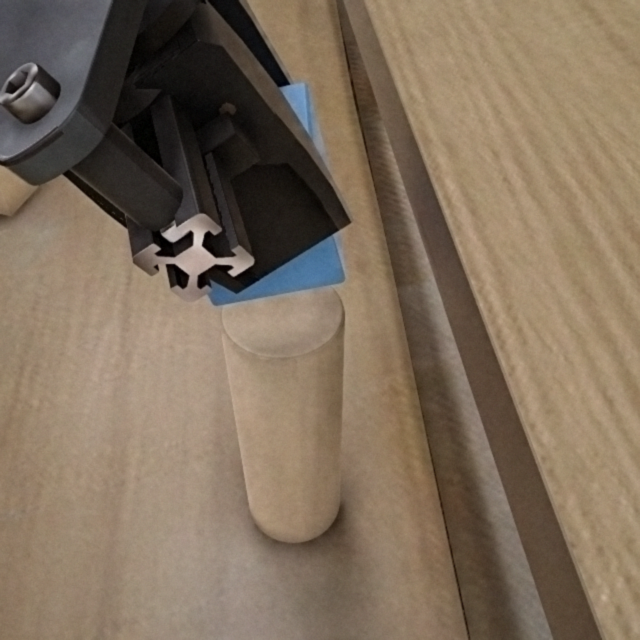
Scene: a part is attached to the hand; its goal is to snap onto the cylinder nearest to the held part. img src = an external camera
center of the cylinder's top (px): (282, 310)
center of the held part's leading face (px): (277, 246)
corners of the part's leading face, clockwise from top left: (215, 214), (336, 189), (346, 283), (212, 308)
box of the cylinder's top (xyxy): [220, 267, 344, 358]
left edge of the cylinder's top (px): (218, 314)
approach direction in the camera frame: [0.01, 0.68, 0.73]
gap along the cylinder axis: 19.6 mm
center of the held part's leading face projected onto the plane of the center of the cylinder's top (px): (281, 309)

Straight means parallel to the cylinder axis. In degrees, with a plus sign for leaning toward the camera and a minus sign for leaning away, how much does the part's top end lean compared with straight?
+7°

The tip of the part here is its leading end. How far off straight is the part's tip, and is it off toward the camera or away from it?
7°, away from the camera

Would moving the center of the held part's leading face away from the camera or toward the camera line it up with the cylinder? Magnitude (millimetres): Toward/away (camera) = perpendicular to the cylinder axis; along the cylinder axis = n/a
toward, 0.5 mm

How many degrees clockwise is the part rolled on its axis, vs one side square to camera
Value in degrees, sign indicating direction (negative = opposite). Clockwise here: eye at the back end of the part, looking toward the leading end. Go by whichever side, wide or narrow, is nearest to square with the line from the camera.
14

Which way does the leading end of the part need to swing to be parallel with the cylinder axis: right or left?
left
